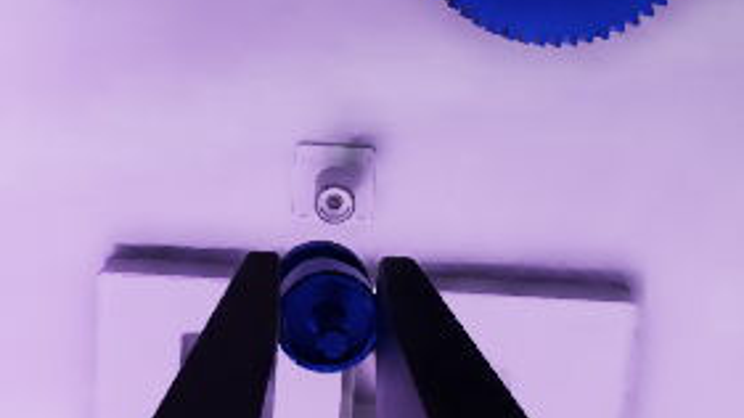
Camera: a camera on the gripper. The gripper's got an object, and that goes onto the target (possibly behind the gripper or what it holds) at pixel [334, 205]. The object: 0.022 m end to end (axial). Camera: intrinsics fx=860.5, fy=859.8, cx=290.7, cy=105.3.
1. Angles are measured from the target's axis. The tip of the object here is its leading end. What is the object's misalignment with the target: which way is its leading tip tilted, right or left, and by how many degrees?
Left, 5 degrees
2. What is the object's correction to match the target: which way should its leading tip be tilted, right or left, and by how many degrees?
Right, 5 degrees
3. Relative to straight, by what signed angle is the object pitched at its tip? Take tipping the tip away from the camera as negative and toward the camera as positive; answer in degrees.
-5°
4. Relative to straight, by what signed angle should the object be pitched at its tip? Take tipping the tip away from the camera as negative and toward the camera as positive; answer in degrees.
+5°
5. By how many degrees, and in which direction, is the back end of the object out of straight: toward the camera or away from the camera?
5°, toward the camera
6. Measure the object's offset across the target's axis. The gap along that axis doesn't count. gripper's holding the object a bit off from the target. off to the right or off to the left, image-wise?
to the left
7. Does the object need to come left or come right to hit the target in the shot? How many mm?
Right, 2.7 mm
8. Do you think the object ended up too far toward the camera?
Yes
